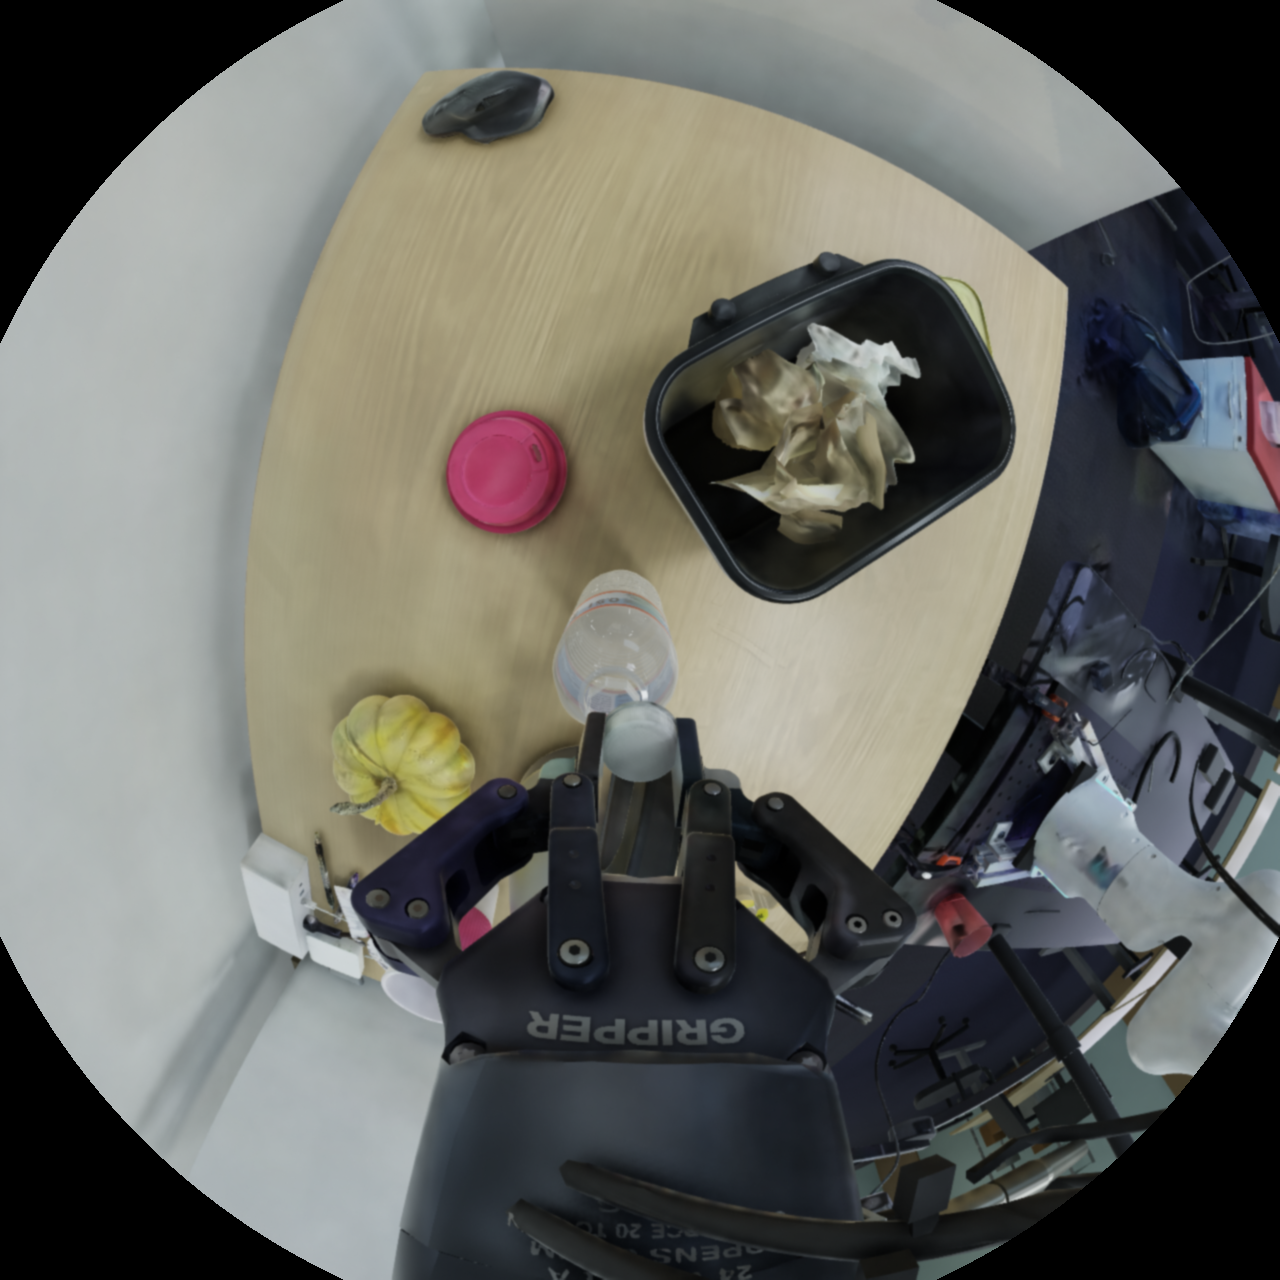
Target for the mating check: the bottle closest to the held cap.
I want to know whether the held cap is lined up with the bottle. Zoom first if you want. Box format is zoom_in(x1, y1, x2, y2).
zoom_in(520, 640, 710, 830)
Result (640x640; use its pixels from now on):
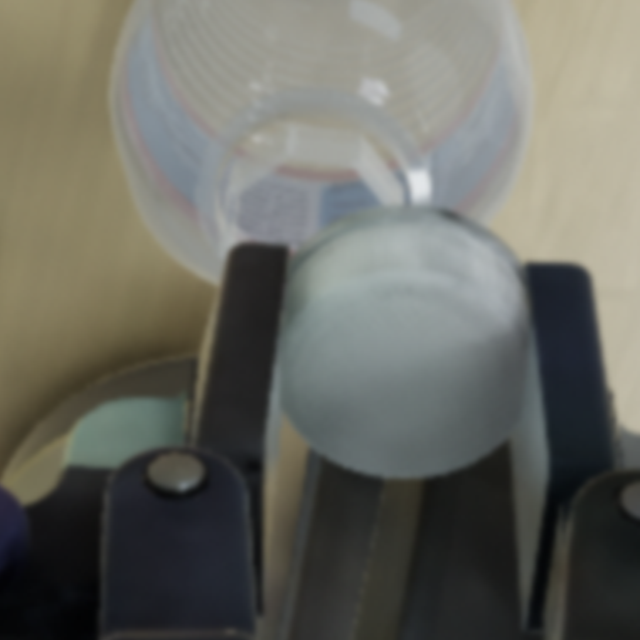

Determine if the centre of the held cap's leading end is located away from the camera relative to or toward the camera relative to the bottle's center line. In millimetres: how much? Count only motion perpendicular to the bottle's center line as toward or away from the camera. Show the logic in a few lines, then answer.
Leading end at (404, 315), bottle at (311, 234)
Gap along the axis ≈ 24.5 mm
Pushed straight on, it lands at (400, 223)
Its miss has a component of 12.2 px toward the camera
Scale that way ≈ 7.31 px/mm
Offset = 12.2 / 7.31 = 1.7 mm
Final answer: toward, 1.7 mm

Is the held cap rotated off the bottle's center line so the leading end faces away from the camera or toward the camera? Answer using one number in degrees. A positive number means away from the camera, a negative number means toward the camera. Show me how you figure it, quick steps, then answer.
If it were straight, the held cap would be seen about 28° from end-on
It's seen about 35° from end-on
Its back end leans 35 - 28 = 7° away from the camera, so its leading end points toward the camera
Final answer: -7

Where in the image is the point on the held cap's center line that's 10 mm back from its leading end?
(404, 369)

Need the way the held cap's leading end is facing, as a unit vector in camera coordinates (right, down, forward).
[0.00, -0.40, 0.92]

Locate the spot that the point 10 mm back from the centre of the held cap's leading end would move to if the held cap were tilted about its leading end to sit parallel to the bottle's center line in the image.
(406, 359)

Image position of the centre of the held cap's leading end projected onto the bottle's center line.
(304, 327)

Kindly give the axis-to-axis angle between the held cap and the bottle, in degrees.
7 deg
